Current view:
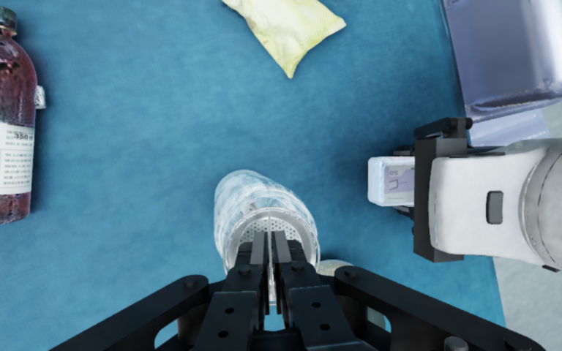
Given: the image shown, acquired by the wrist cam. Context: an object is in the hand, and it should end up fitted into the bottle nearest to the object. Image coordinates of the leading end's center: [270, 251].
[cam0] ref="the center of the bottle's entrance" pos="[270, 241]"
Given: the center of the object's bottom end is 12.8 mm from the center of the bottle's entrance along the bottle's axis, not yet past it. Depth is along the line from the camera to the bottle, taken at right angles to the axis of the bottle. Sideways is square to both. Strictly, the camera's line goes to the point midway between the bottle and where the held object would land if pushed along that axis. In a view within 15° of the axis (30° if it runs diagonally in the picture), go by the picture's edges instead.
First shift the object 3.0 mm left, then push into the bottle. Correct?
No. That move goes the wrong way. Swing the object's tail end 10 degrees to the far side, pivoting on its leading end. Shift the object 3.0 mm right. Then guide it straight in.
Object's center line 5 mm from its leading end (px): [271, 252]
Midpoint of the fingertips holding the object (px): [270, 255]
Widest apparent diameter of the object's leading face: 80 px
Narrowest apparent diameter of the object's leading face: 77 px
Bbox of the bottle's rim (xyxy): [225, 197, 313, 284]
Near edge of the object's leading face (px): [250, 217]
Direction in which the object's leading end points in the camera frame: [-0.10, 0.07, 0.99]
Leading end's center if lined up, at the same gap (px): [274, 248]
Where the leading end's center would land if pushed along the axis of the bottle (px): [266, 244]
